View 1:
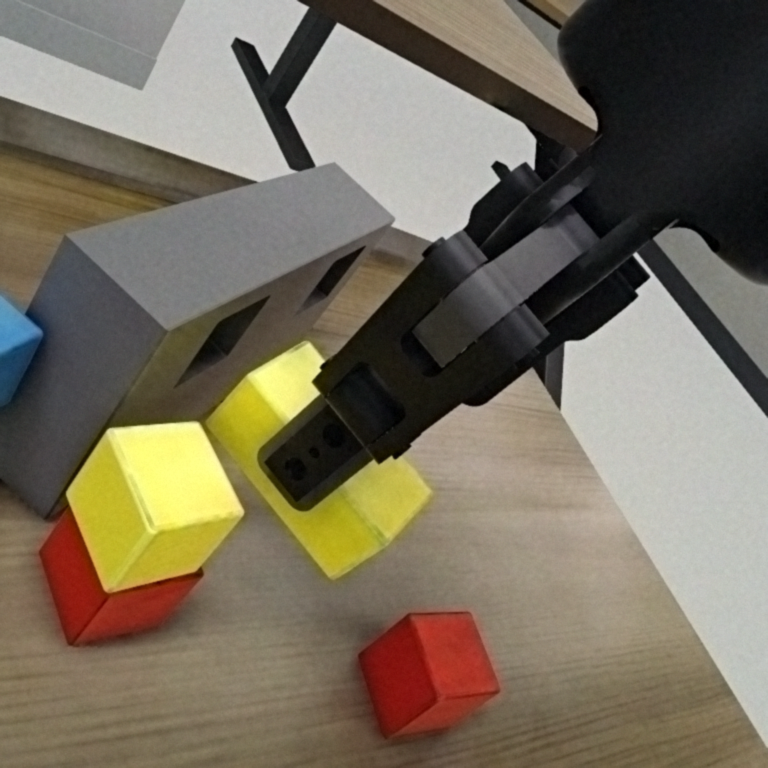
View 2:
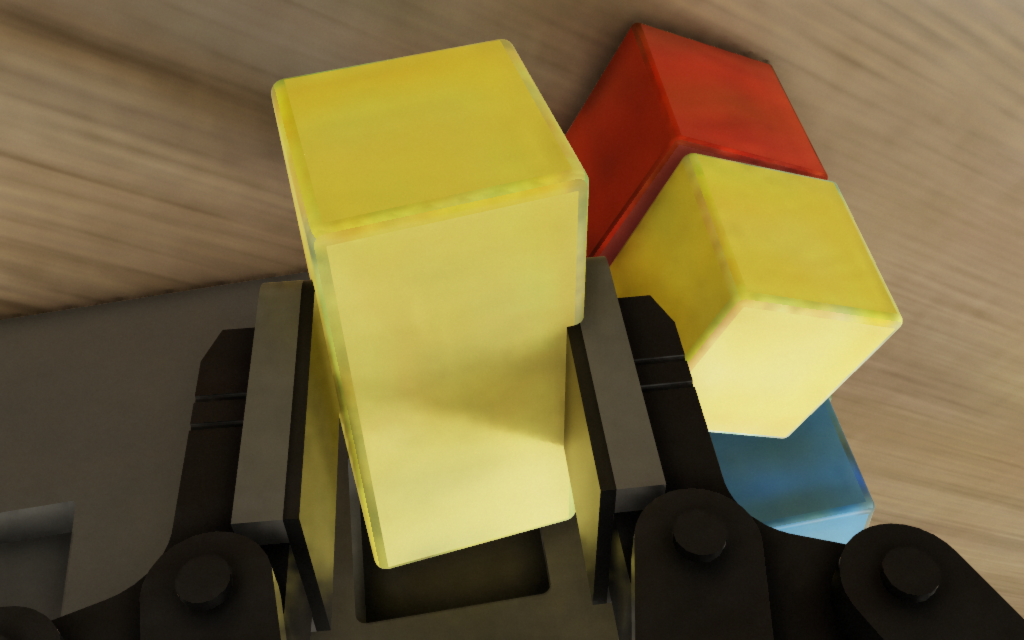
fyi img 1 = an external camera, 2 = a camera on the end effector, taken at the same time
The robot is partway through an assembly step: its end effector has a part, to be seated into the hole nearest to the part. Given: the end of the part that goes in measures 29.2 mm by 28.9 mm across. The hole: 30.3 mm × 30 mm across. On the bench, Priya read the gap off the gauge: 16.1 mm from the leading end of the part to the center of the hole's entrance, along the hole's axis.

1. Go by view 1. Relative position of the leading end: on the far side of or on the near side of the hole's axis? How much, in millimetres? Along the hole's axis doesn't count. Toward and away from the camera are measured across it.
3 mm to the near side

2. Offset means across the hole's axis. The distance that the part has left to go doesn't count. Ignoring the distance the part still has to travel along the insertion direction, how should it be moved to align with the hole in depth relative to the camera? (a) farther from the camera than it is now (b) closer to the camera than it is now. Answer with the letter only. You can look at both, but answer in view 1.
a

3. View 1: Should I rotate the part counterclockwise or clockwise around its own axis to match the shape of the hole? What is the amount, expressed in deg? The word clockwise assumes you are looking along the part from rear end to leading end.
9° clockwise

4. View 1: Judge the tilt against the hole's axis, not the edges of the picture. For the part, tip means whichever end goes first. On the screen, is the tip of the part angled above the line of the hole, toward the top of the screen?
Yes

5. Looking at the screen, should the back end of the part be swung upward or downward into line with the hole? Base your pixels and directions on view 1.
upward

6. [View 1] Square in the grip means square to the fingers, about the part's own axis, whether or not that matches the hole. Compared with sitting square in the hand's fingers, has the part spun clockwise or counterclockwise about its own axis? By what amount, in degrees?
12° counterclockwise

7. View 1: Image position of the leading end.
(255, 379)

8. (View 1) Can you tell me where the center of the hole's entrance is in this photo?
(223, 340)

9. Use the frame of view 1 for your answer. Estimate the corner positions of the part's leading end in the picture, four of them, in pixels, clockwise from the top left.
(246, 373), (308, 337), (263, 385), (202, 422)

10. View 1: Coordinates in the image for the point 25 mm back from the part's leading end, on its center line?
(308, 443)

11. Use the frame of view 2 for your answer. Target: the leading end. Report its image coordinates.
(454, 468)

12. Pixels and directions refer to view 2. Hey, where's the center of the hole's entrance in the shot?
(444, 520)

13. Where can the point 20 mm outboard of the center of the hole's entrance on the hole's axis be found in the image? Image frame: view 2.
(427, 457)

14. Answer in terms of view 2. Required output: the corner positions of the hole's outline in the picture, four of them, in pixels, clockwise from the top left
(347, 456), (523, 427), (552, 592), (356, 625)

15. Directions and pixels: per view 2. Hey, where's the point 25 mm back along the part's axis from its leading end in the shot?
(442, 354)

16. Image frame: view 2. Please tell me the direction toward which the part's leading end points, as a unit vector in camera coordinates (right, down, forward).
[0.02, 0.70, 0.71]

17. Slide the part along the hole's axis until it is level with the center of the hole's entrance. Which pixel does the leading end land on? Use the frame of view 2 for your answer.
(465, 518)

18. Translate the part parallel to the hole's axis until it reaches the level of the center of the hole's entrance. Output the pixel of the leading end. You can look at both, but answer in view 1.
(217, 343)
